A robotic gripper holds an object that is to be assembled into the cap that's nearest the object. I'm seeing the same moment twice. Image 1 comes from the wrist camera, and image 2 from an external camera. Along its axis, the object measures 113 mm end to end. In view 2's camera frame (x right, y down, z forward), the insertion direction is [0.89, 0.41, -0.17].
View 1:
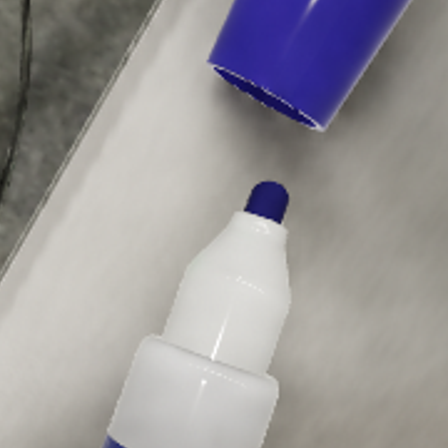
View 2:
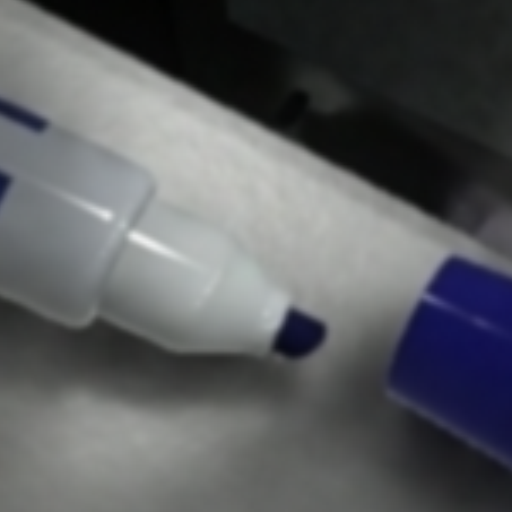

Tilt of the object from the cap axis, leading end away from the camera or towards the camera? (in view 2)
away
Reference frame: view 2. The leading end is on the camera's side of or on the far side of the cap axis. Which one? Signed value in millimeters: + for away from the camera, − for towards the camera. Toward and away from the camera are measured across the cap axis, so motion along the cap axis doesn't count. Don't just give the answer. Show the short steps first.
View 2: leading end at (322, 342), cap at (420, 323)
View 1: leading end at (275, 183), cap at (265, 98)
Let g be the gap along the axis, d the offset away from view 2's camera, and s the offset downward in view 2
s ≈ 6.0 mm
In view 2 it looks 7.9 mm out along the axis: 0.99 g - 0.15 d = 7.9
In view 1 it looks 5.9 mm across the axis (right is positive): -0.52 d + 0.86 s = 5.9
Solving: g = 7.8 mm, d = -1.4 mm
Answer: -1.4
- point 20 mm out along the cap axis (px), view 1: (181, 250)
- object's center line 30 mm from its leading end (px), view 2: (48, 212)
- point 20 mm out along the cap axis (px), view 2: (247, 238)
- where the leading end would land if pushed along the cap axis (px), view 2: (391, 376)
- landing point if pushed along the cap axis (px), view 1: (308, 124)
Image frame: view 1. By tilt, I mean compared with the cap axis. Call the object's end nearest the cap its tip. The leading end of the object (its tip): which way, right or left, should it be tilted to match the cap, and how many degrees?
Right, 9°
